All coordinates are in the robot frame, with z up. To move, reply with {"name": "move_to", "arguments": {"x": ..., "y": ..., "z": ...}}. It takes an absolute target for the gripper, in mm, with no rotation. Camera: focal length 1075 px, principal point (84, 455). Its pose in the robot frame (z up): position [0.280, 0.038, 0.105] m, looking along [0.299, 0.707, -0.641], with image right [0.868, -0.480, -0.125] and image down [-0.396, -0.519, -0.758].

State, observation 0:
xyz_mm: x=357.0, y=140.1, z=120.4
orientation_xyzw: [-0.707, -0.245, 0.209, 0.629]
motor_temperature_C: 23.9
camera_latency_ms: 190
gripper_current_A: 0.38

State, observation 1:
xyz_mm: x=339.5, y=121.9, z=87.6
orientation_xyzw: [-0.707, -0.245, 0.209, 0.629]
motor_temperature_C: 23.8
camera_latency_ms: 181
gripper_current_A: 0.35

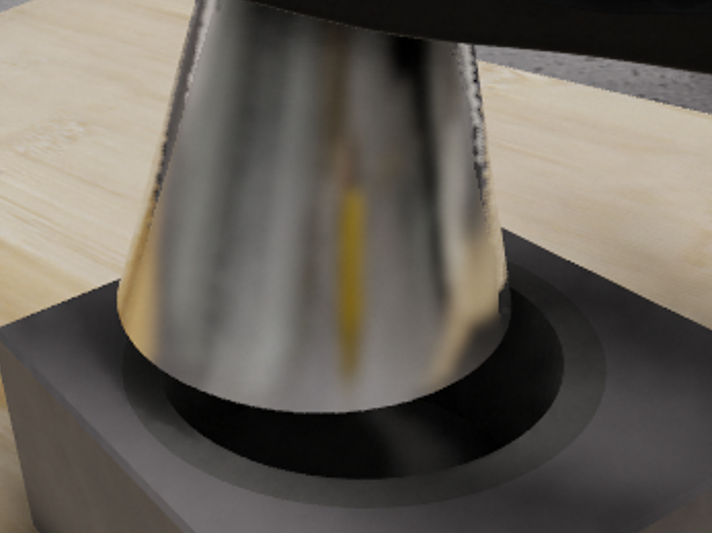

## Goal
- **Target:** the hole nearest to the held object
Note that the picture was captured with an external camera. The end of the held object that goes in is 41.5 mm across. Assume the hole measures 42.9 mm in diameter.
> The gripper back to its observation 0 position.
{"name": "move_to", "arguments": {"x": 357.0, "y": 140.1, "z": 120.4}}
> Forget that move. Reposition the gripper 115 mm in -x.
{"name": "move_to", "arguments": {"x": 224.5, "y": 121.9, "z": 87.6}}
